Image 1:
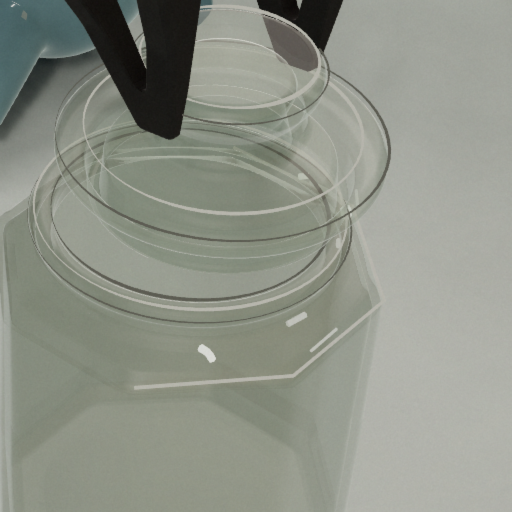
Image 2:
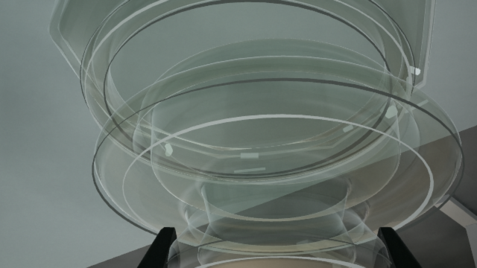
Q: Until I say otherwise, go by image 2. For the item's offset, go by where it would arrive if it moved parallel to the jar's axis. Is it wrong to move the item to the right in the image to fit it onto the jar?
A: Yes
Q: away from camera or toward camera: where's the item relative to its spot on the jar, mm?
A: away from camera, 3 mm
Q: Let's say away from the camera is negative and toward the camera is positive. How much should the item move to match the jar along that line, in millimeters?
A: +3 mm
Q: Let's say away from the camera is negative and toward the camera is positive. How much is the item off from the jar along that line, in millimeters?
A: -3 mm
